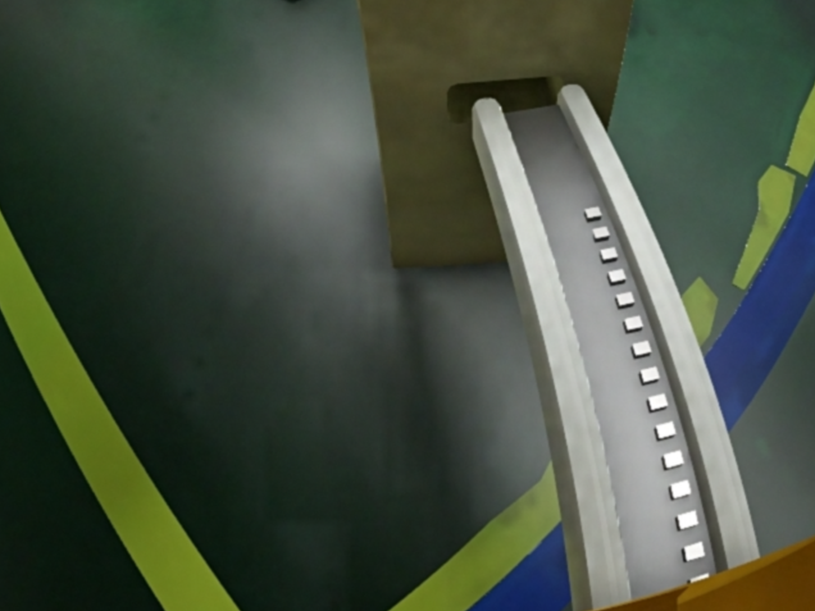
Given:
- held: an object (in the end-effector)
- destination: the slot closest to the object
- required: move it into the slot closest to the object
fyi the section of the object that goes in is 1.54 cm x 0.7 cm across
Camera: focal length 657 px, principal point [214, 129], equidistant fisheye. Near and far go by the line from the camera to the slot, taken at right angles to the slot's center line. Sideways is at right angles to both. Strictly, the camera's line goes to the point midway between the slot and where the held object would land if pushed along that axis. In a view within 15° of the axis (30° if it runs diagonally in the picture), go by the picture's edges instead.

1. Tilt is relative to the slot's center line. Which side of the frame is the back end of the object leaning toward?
Right
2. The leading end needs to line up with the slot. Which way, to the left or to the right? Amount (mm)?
Left, 2 mm
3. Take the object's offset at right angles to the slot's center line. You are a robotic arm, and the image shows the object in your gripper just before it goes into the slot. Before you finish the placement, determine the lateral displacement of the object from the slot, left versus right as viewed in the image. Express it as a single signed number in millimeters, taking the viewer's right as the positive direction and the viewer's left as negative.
+2 mm
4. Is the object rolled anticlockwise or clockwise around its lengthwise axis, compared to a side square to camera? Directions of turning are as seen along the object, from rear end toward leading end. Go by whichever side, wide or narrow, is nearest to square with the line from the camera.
Clockwise
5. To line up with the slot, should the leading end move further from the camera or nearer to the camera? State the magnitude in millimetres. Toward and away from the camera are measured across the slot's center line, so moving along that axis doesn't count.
Further, 1 mm
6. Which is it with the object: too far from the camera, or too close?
Too close to the camera, 1 mm.
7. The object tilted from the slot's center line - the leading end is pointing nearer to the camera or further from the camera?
Further
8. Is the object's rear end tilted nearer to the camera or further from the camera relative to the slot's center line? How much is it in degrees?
Nearer, 4.5 degrees
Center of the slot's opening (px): [505, 100]
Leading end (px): [525, 108]
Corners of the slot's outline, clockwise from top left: [446, 84], [564, 75], [558, 115], [447, 124]
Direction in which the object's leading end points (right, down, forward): [0.08, -0.65, 0.75]
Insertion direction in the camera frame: [0.15, -0.74, 0.66]
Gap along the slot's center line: 3 mm
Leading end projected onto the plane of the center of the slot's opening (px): [521, 91]
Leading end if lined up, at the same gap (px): [508, 116]
